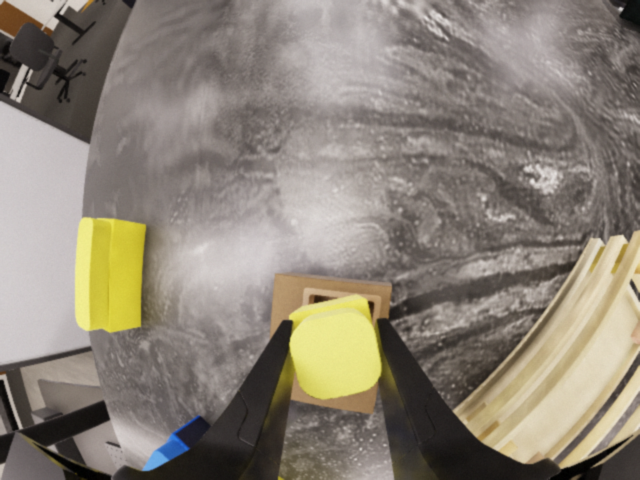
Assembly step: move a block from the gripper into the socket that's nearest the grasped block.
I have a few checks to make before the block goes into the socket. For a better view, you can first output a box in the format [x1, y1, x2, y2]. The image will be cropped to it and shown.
[230, 240, 410, 420]
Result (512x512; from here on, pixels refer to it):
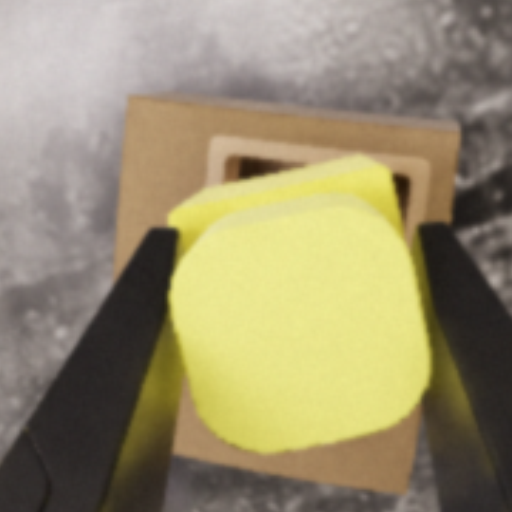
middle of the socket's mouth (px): x=307, y=256
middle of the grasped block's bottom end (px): x=300, y=254
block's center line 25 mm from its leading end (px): x=301, y=280
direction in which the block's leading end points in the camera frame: [0.05, 0.16, 0.99]
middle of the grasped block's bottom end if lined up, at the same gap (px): x=301, y=264
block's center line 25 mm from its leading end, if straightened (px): x=272, y=290
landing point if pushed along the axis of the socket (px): x=306, y=246

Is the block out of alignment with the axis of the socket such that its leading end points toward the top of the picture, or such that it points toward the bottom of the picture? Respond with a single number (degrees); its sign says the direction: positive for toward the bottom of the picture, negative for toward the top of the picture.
4

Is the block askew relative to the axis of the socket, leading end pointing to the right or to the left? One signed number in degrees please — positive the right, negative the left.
-10

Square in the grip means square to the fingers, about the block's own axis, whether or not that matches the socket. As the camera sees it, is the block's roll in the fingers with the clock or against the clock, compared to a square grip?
against the clock

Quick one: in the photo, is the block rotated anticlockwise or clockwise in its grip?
It's rotated anticlockwise in its grip.

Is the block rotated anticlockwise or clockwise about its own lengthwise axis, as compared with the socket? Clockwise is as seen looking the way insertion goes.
anticlockwise

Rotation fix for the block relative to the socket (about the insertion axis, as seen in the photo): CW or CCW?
CW

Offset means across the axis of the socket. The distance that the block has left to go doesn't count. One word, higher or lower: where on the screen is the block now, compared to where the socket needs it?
higher
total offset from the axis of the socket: 2 mm
